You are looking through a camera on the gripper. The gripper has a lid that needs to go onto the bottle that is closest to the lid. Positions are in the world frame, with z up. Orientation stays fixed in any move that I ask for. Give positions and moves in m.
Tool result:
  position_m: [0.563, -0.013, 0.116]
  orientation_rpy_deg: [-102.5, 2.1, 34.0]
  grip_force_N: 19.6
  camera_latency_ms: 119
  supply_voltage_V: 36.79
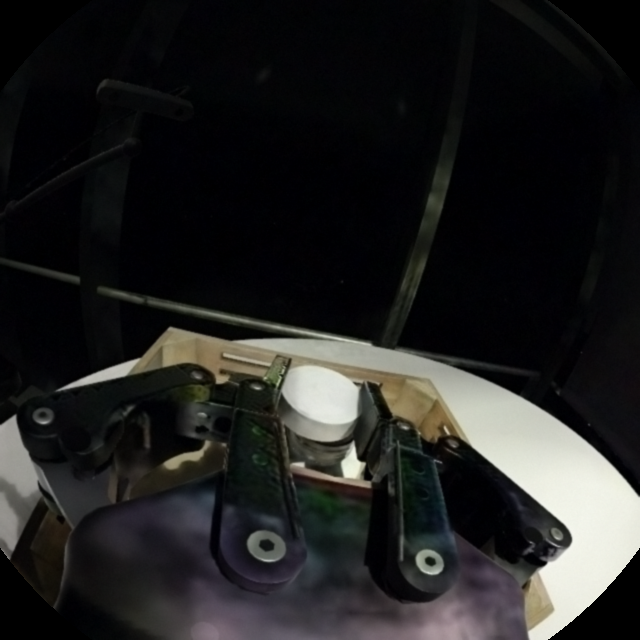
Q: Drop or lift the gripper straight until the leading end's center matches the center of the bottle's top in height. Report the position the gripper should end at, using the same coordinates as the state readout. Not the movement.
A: [0.563, -0.013, 0.105]
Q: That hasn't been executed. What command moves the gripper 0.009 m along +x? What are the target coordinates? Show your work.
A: Now at [0.563, -0.013, 0.116]
Move by [0.009, 0.000, 0.000]
x: 0.563 + 0.009 = 0.572
y: -0.013 + 0.000 = -0.013
z: 0.116 + 0.000 = 0.116
So: [0.572, -0.013, 0.116]
